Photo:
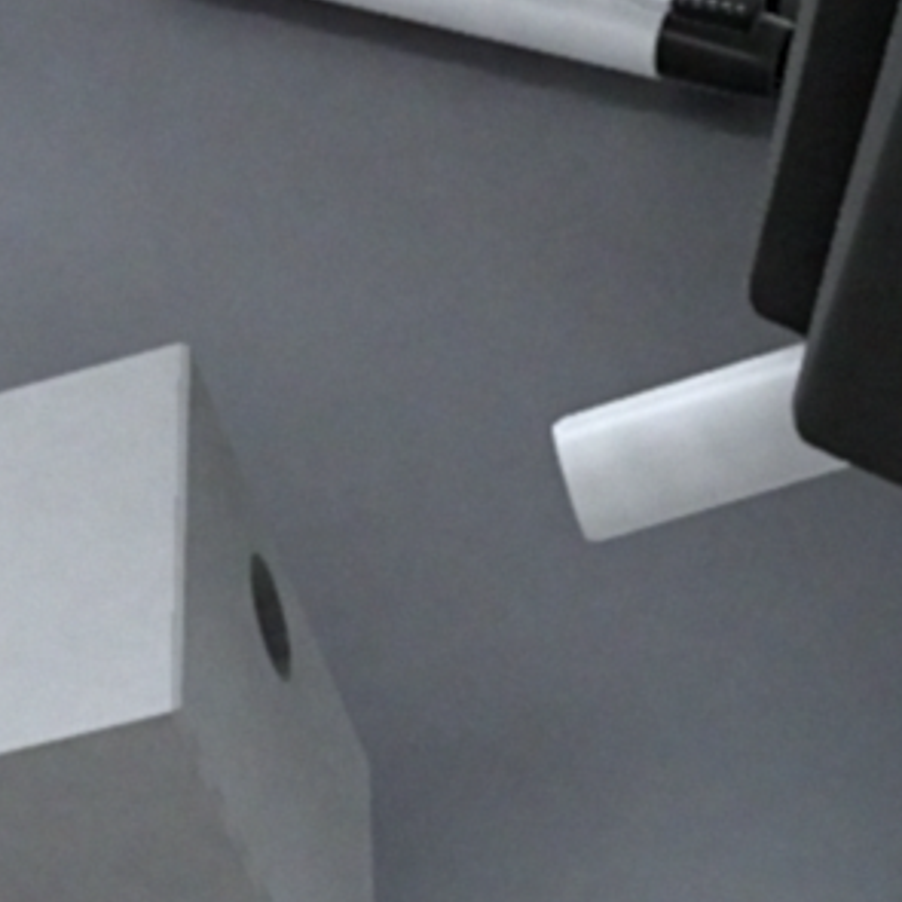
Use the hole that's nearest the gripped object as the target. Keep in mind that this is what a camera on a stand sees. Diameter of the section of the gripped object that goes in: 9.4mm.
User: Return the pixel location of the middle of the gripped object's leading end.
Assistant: [570, 482]
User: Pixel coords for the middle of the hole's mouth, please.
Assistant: [270, 616]
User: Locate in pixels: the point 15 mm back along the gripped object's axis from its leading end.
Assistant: [768, 422]
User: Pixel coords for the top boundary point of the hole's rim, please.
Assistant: [254, 550]
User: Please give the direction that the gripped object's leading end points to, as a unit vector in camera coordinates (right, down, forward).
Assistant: [-0.92, 0.27, 0.27]
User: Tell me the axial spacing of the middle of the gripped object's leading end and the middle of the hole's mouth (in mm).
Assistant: 23.2 mm
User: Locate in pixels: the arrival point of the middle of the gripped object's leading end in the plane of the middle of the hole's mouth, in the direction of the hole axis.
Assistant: [275, 558]
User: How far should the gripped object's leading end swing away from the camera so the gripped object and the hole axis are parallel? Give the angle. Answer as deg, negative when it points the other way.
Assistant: 3
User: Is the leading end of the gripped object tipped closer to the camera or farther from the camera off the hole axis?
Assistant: closer
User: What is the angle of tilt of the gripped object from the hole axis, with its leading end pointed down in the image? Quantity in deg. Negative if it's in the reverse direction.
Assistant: 3
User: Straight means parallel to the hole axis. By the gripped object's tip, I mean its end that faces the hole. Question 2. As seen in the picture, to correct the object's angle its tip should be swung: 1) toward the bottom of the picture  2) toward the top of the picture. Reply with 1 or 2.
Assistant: 2
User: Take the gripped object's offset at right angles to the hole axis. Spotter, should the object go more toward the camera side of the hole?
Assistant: Yes
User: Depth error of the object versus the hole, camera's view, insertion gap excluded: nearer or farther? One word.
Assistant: farther
